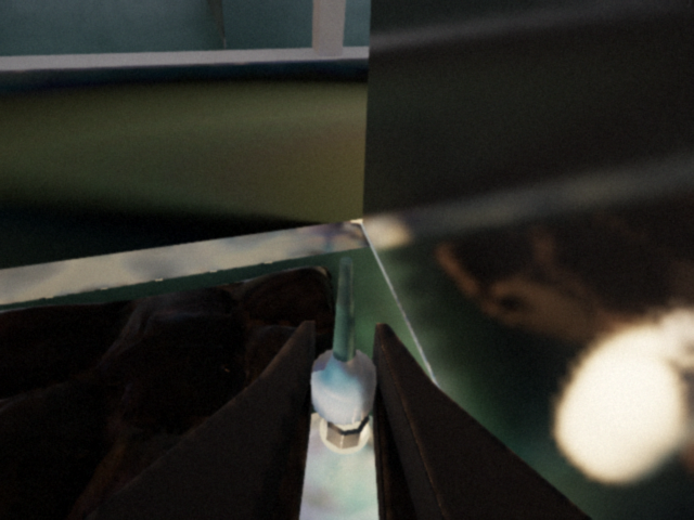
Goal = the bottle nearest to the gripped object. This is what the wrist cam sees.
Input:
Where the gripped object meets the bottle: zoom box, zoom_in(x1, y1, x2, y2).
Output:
zoom_in(200, 250, 450, 500)
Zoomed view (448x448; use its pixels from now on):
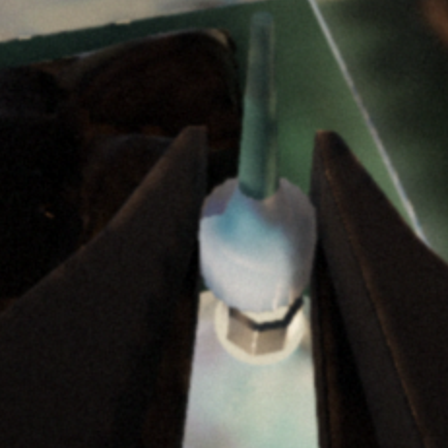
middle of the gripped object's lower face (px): (256, 260)
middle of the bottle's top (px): (263, 294)
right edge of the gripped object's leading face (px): (314, 267)
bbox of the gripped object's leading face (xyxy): [198, 210, 314, 315]
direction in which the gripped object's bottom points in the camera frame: [-0.02, 0.73, 0.68]
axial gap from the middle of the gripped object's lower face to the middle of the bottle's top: 12.3 mm
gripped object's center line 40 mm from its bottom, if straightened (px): (283, 61)
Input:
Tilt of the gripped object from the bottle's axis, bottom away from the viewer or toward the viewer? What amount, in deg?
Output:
away, 1°
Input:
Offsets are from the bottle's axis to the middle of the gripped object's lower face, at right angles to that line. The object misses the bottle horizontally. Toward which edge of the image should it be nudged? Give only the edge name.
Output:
right
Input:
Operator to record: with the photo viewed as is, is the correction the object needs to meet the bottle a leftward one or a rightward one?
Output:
Rightward
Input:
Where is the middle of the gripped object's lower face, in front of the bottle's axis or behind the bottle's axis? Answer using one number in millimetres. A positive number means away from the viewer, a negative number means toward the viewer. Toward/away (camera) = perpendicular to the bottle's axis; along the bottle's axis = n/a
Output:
-1.9
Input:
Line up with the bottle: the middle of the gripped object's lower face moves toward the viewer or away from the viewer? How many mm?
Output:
away, 1.9 mm
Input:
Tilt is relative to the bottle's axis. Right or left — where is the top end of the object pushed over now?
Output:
It is pushed over to the left.
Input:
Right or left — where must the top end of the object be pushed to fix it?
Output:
It must be pushed to the right.
